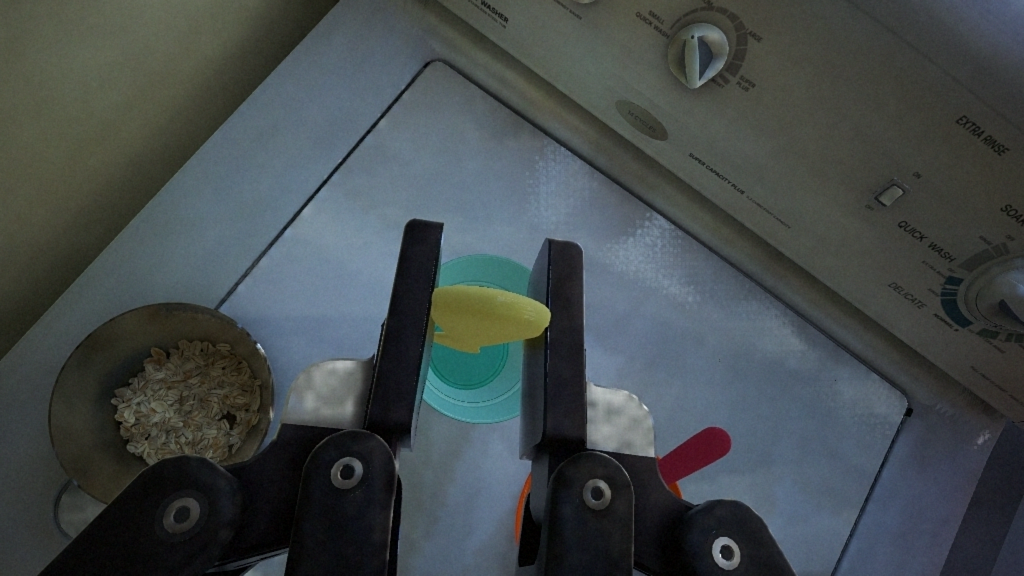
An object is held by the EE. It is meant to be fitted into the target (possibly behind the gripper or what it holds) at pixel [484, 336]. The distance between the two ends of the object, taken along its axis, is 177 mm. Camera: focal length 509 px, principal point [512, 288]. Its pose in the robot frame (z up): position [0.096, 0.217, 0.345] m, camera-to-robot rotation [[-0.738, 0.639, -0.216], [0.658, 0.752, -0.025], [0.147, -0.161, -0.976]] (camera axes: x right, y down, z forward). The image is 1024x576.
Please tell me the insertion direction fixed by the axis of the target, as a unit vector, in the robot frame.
[0.00, 0.00, -1.00]
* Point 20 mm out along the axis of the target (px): [488, 334]
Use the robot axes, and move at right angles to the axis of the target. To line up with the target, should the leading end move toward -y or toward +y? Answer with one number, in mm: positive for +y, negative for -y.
0
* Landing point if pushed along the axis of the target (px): [466, 351]
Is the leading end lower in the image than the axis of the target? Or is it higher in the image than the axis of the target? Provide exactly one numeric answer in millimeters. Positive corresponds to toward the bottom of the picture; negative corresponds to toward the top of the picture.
+8
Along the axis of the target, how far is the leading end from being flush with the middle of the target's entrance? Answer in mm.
Hard to tell when looking along the axis: about 0 to 23 mm. A side view would settle it.
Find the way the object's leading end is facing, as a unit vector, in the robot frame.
[-0.01, 0.01, -1.00]
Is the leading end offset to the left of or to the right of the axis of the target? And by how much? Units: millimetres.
Left, 9 mm
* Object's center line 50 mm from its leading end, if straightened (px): [474, 346]
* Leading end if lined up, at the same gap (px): [485, 336]
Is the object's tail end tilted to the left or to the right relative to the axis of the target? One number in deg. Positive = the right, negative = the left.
-1
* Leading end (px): [466, 351]
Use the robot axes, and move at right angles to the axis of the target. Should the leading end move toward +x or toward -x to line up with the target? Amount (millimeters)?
-x, 12 mm
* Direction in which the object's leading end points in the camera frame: [-0.13, 0.16, 0.98]
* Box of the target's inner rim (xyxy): [401, 257, 564, 420]
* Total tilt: 1°
